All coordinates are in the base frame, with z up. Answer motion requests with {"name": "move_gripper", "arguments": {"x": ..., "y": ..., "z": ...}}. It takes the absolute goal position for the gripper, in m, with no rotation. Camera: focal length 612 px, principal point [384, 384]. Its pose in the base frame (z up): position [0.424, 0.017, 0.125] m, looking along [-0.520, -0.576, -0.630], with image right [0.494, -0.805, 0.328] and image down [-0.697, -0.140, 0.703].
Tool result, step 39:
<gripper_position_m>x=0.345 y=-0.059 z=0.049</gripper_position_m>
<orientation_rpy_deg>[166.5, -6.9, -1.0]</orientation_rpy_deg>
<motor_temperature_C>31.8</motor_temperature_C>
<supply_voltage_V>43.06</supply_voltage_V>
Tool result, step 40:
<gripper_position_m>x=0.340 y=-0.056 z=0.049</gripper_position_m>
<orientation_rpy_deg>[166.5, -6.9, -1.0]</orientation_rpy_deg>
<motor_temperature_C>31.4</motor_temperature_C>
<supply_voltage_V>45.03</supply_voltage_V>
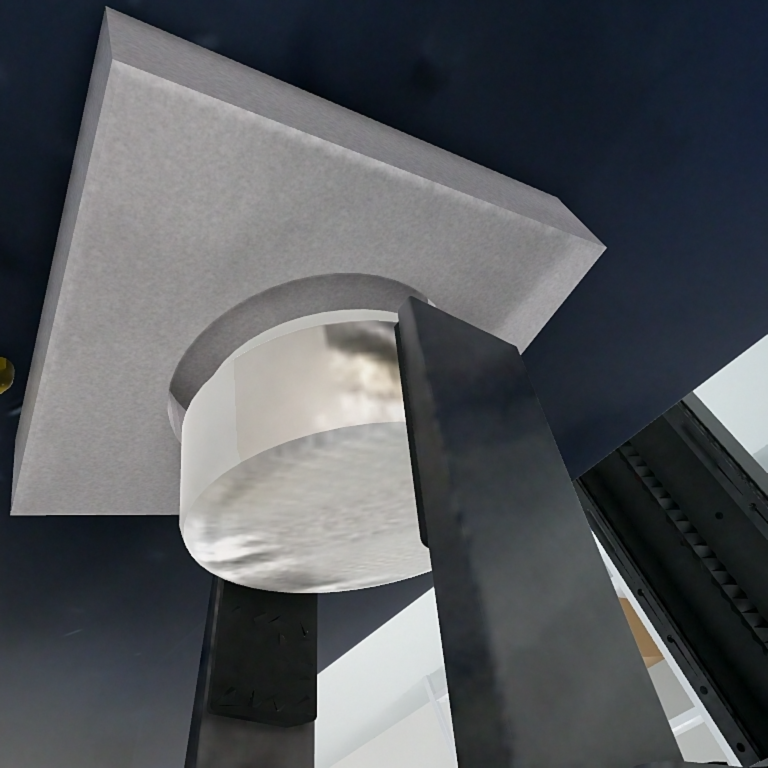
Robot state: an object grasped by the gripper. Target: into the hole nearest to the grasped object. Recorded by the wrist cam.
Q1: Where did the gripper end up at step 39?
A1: x=0.345 y=-0.059 z=0.049
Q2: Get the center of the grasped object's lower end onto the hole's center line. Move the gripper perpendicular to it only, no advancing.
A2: {"name": "move_gripper", "arguments": {"x": 0.334, "y": -0.056, "z": 0.049}}
